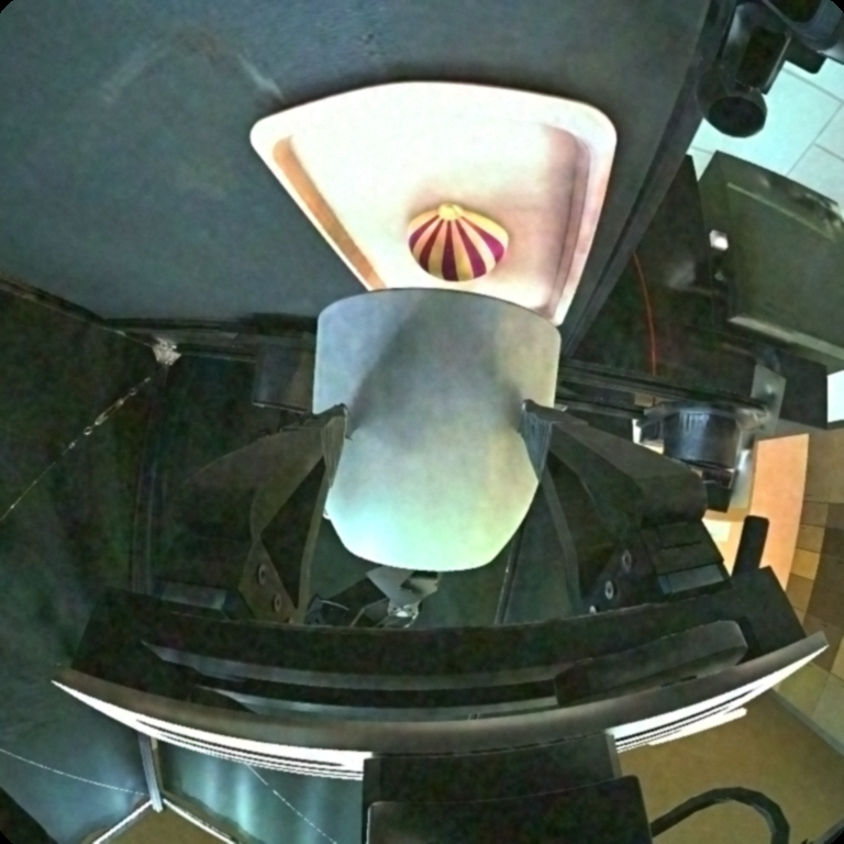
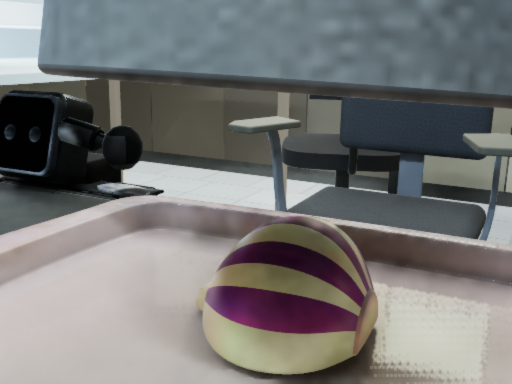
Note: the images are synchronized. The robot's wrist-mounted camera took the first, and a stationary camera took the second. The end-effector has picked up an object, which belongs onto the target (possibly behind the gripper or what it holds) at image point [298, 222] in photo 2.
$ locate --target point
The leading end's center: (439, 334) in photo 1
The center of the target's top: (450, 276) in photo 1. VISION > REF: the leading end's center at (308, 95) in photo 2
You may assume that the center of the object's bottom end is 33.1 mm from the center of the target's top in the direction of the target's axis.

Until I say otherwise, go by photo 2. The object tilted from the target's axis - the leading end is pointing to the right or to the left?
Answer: left

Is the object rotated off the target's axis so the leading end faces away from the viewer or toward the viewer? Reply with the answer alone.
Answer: toward

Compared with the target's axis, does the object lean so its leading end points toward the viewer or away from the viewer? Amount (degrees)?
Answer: toward, 5 degrees

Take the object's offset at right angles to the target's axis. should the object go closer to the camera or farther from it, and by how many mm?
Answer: farther from the camera, 1.3 mm

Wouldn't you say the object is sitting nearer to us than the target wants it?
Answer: Yes

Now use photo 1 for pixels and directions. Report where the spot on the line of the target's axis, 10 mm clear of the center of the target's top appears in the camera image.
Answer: (447, 293)

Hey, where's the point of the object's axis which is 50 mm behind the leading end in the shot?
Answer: (430, 429)

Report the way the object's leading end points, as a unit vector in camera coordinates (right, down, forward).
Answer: [0.09, -0.99, 0.09]

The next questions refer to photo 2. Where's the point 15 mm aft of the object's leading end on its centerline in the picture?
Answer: (313, 32)

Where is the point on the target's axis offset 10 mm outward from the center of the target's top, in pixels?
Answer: (299, 185)

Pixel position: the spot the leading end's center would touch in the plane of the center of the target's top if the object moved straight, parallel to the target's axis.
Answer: (303, 224)

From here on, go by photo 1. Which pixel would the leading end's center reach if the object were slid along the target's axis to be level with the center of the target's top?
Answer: (449, 277)
